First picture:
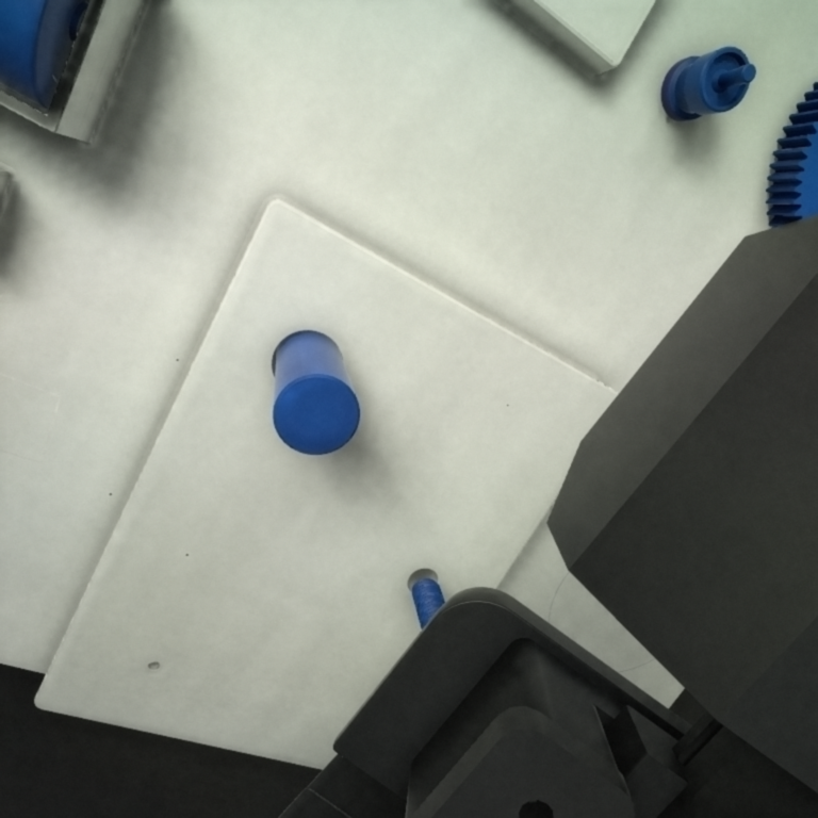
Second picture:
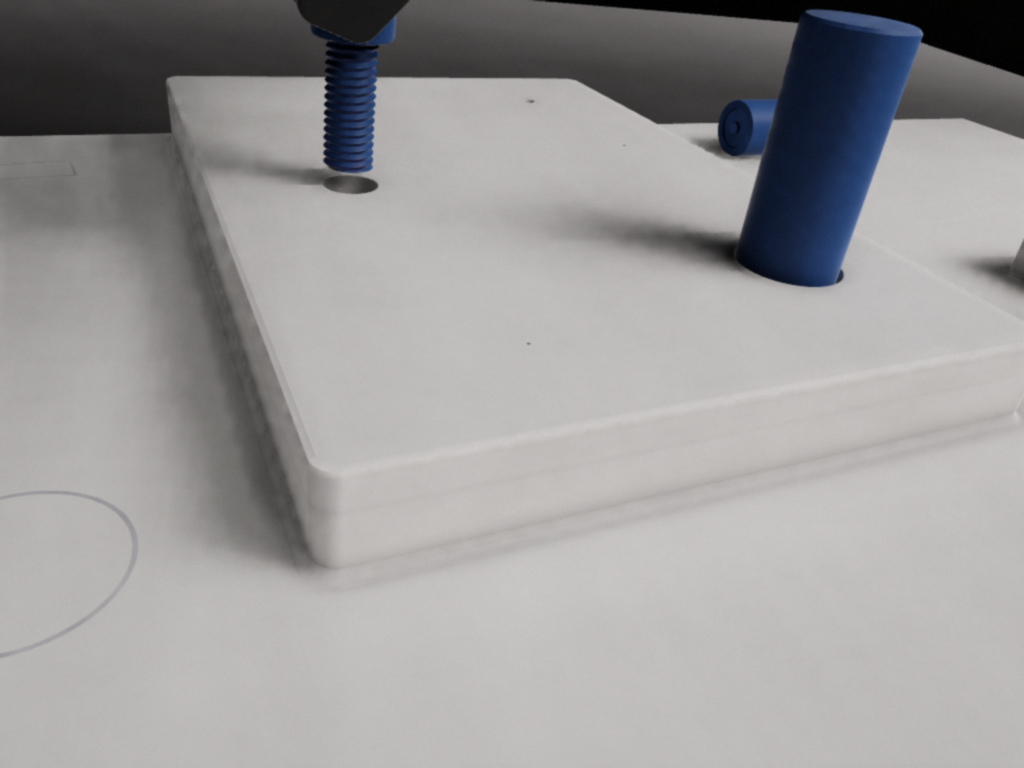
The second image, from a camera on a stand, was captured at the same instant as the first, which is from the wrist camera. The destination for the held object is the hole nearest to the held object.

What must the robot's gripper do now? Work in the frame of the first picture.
It's lined up and straight, so slide it straight in.
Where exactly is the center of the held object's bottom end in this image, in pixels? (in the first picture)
(425, 590)
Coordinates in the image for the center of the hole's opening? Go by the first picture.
(423, 582)
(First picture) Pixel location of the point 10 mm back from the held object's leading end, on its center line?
(433, 612)
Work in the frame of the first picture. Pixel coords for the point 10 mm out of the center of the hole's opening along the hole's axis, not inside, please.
(431, 604)
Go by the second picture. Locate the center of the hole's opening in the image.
(350, 183)
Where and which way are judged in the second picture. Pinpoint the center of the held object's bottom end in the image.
(348, 165)
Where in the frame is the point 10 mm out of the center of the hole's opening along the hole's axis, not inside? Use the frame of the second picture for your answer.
(350, 124)
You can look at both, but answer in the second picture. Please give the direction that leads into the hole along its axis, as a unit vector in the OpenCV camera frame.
[-0.10, 0.84, 0.53]
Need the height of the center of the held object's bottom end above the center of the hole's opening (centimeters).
0.3 cm
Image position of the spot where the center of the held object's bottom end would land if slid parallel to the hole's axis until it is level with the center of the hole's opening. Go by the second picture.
(348, 183)
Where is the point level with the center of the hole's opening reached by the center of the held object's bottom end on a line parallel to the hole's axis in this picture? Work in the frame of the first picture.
(423, 583)
